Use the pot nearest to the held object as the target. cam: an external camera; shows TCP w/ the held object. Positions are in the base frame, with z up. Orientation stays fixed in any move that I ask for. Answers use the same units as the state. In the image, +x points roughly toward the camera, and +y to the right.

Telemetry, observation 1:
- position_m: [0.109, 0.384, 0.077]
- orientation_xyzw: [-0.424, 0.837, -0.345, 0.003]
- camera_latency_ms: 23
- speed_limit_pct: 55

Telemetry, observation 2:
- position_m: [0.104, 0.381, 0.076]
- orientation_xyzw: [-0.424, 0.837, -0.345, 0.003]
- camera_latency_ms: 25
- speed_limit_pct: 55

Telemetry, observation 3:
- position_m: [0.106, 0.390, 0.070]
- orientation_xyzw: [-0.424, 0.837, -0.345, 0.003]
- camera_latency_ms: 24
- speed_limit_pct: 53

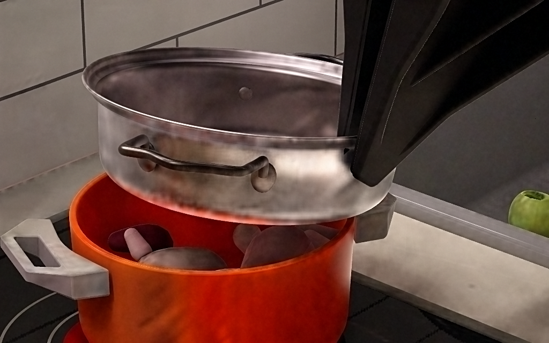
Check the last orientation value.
[-0.424, 0.837, -0.345, 0.003]

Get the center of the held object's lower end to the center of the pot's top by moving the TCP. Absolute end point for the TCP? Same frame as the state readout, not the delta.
[0.106, 0.381, 0.062]

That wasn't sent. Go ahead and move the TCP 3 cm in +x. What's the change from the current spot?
[0.030, 0.000, 0.000]

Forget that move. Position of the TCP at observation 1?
[0.109, 0.384, 0.077]
